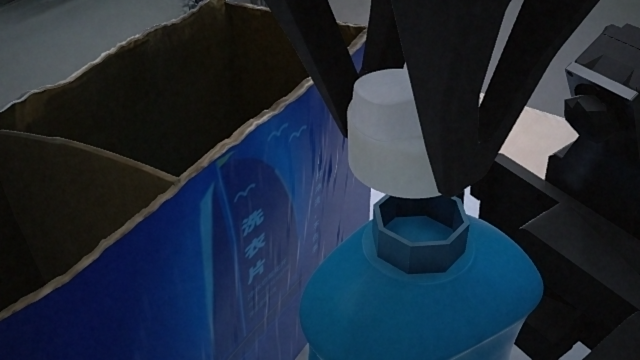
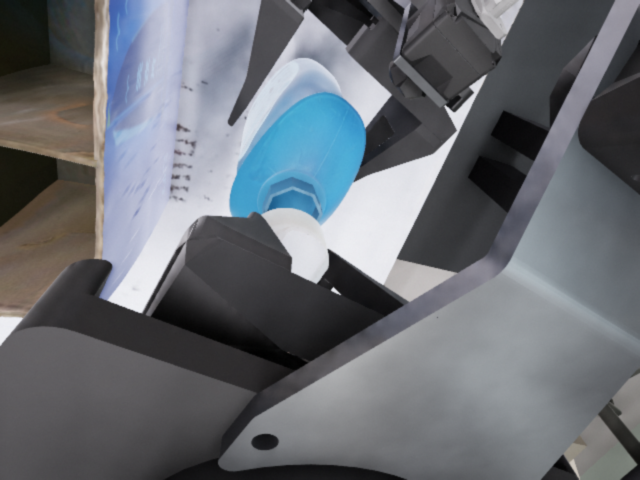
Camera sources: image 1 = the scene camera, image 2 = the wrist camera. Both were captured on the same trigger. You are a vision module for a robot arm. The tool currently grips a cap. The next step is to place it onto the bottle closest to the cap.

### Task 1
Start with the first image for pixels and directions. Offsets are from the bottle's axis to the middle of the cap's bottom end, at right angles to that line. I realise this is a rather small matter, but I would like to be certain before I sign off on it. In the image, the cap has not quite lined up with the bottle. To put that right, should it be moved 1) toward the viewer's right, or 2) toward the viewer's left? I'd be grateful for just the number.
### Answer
1

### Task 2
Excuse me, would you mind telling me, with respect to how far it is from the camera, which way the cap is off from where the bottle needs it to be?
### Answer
Too near the camera
